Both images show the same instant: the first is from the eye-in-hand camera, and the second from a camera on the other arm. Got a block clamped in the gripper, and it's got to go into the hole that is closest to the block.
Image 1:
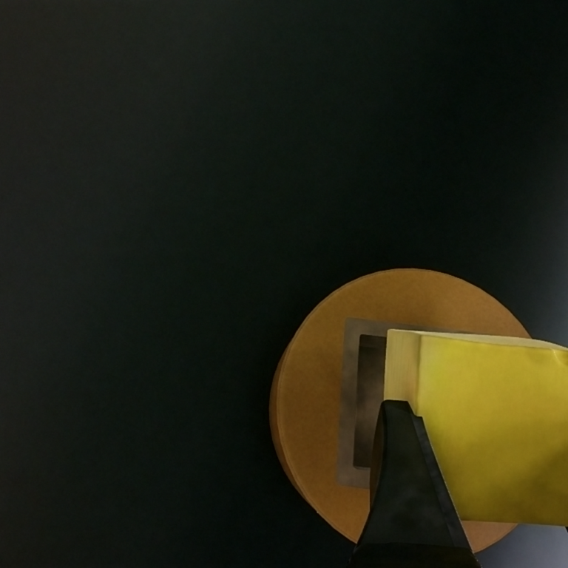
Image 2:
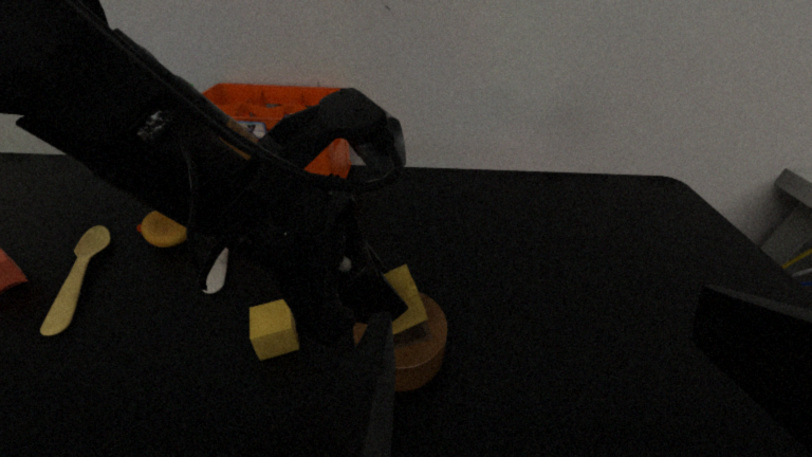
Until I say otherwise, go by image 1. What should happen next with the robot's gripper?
Tilt the block's tail end 12° up in the image and 7° farther from the camera, pivoting on its leading end. Shift the block 0.23 cm closer to the camera. Then slide it straight in.
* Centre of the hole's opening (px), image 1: (419, 405)
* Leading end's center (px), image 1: (450, 401)
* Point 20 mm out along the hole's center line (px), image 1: (445, 402)
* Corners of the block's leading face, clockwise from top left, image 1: (386, 328), (521, 336), (515, 474), (379, 465)
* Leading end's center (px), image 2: (402, 313)
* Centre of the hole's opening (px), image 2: (400, 323)
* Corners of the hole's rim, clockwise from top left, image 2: (374, 312), (414, 302), (428, 336), (384, 347)
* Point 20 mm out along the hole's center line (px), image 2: (400, 309)
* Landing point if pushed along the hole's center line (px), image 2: (401, 325)
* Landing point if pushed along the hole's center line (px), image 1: (427, 404)

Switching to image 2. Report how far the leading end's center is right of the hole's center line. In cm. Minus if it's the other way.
+0.12

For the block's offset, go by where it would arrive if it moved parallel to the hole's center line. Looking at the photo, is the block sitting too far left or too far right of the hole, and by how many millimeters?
Too far right, 1.2 mm
